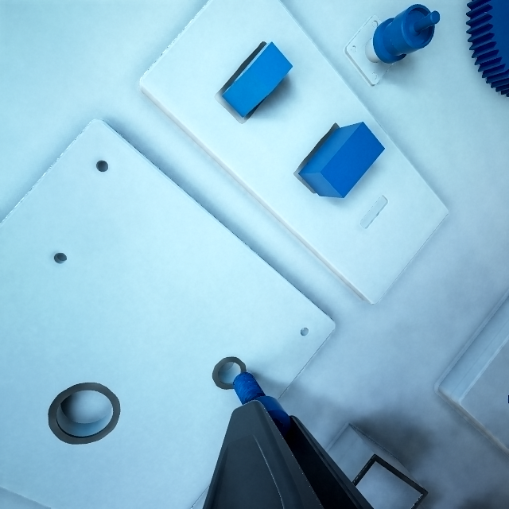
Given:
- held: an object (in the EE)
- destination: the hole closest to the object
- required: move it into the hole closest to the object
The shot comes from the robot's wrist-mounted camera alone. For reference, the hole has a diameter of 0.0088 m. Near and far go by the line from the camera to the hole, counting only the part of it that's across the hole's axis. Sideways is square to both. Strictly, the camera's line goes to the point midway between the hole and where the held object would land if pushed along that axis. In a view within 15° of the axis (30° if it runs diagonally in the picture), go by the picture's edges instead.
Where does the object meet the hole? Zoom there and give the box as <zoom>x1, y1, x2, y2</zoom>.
<zoom>200, 330, 300, 430</zoom>
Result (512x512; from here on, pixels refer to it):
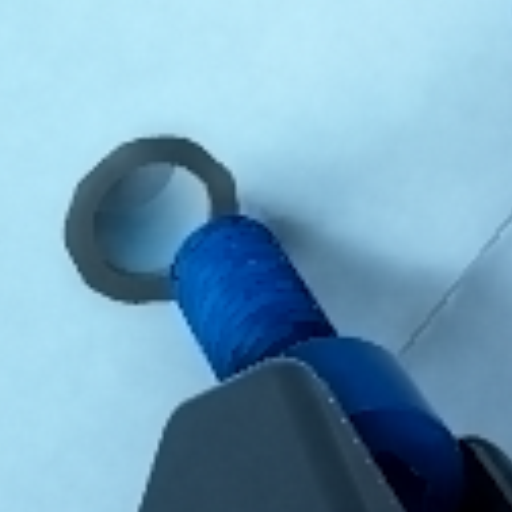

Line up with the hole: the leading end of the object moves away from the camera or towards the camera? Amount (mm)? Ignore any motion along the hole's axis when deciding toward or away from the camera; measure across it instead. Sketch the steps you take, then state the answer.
Leading end at (223, 265), hole at (152, 221)
Gap along the axis ≈ 4.8 mm
Pushed straight in, it lands at (205, 231)
Its miss has a component of 34.9 px away from the camera
Scale that way ≈ 12.28 px/mm
Offset = 34.9 / 12.28 = 2.8 mm
Final answer: towards, 2.8 mm

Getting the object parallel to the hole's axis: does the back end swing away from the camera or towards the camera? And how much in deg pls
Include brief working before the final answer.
Leading end at (223, 265)
10 mm back along its center line: (268, 341)
If it were straight, that would be at (265, 343)
The difference has a component of 0.3 px towards the camera
At about 13.26 px/mm, that's 0.3 / 13.26 = 0.0 mm
Its back end leans asin(0.0 / 10) = 0° that way
Final answer: 0 degrees

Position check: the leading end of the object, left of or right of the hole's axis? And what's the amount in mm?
right, 2.9 mm
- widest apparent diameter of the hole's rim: 127 px
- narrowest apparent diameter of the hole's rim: 107 px
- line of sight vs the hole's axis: 31 degrees
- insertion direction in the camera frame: [-0.30, -0.18, 0.94]
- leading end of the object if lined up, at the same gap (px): (169, 255)
